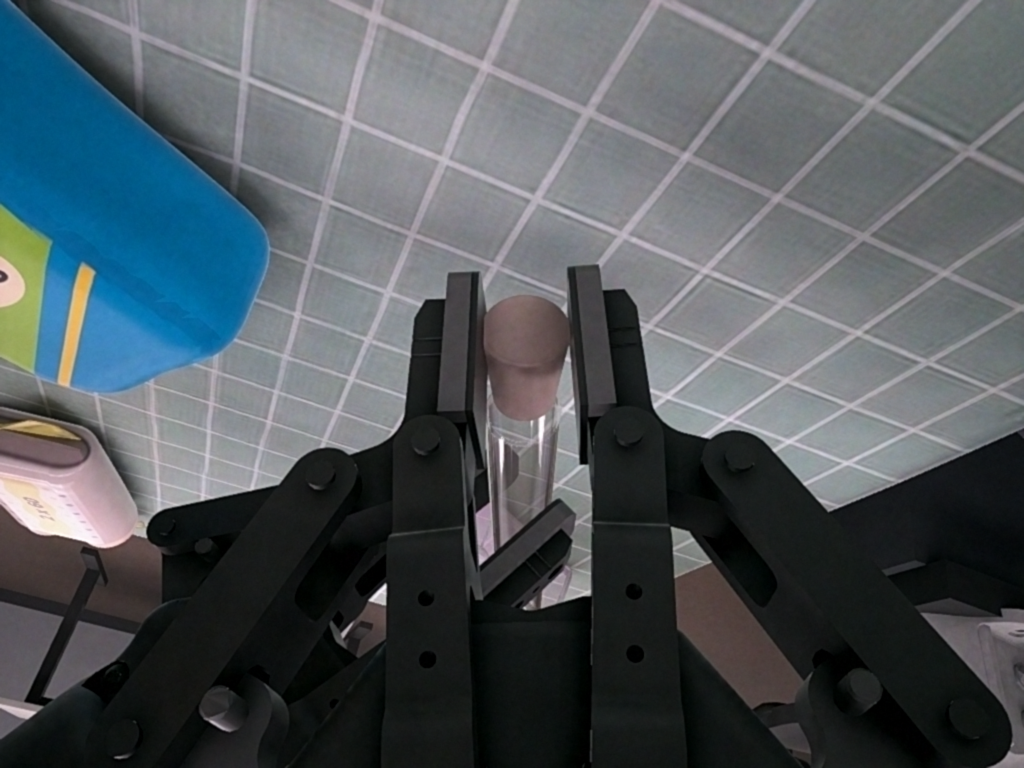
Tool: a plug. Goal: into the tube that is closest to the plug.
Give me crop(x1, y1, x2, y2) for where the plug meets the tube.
crop(430, 310, 620, 500)
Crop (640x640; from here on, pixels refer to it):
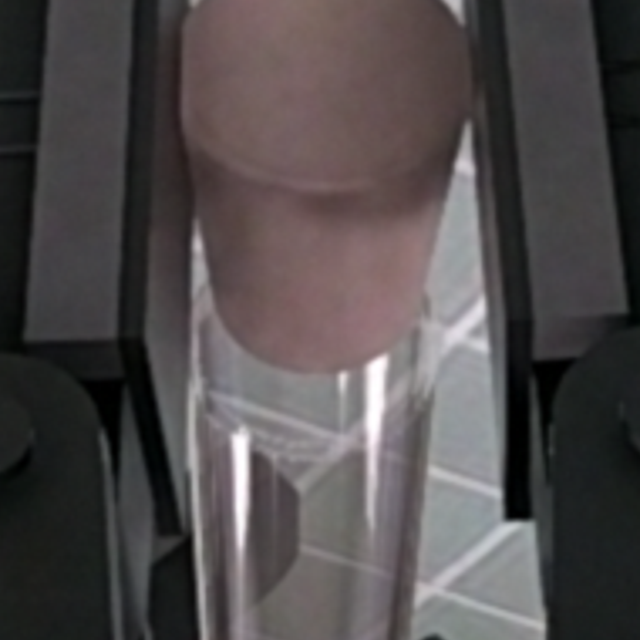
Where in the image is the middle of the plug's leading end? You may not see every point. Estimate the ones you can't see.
(316, 287)
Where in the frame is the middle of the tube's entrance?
(311, 337)
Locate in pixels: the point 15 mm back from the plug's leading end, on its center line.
(319, 172)
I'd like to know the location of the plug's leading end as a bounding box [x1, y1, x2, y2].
[210, 198, 423, 380]
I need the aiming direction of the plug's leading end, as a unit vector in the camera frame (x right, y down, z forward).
[0.00, 0.53, 0.85]
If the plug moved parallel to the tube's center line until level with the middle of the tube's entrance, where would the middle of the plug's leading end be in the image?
(316, 304)
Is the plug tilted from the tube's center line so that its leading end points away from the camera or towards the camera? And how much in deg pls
1 deg towards
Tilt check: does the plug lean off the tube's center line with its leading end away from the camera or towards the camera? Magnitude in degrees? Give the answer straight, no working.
1 deg towards
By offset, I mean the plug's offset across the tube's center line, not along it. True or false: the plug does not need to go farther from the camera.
True
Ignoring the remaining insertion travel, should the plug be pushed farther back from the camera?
No.
